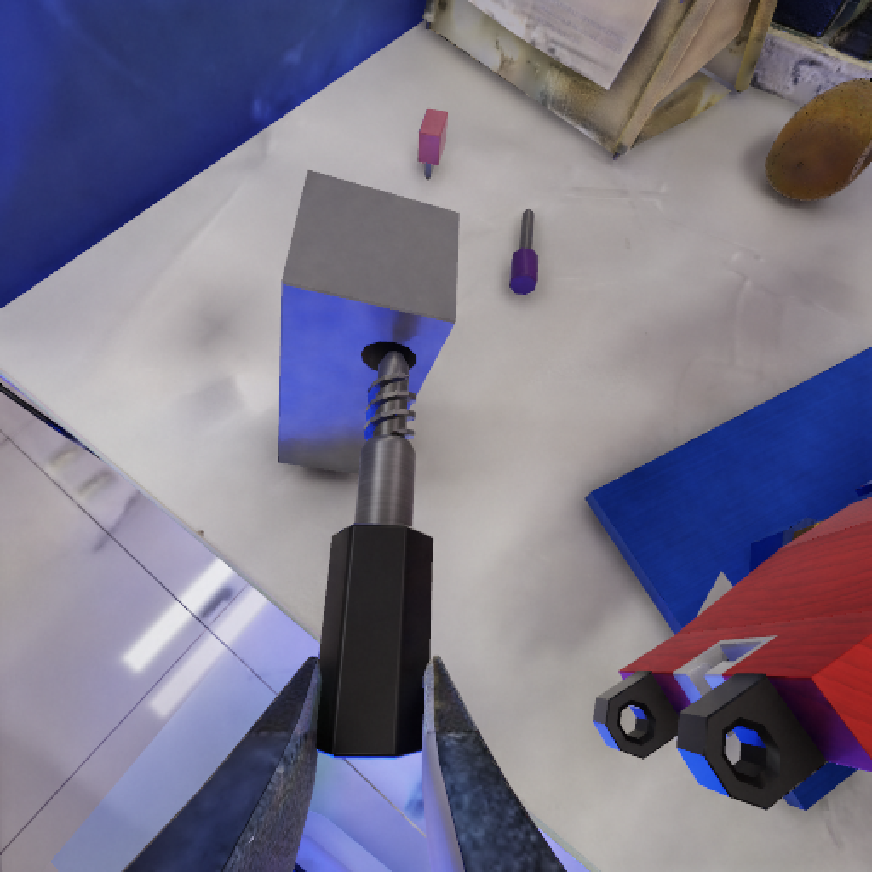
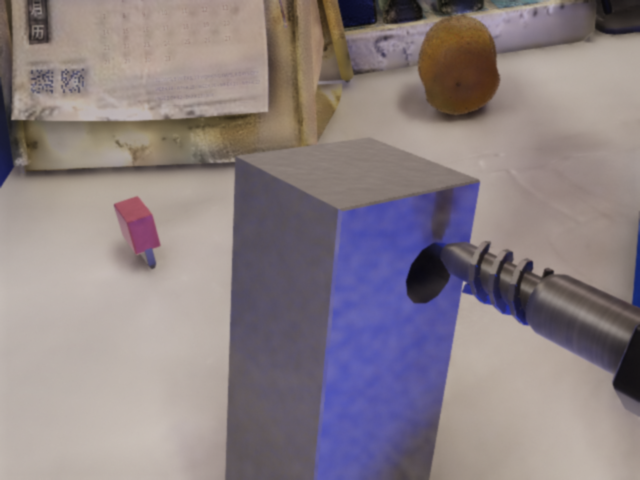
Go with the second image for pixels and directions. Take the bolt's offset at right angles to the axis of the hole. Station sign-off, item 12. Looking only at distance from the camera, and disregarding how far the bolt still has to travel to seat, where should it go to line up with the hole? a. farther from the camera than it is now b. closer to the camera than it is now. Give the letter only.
a
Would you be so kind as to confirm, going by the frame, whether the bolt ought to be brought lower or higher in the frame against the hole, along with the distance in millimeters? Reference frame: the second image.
Lower, 5.9 mm
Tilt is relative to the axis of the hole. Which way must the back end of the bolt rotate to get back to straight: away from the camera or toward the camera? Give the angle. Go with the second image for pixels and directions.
Toward the camera, 2°
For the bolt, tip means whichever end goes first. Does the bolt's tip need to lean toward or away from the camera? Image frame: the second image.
It needs to lean away from the camera.
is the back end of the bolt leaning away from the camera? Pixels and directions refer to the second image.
yes
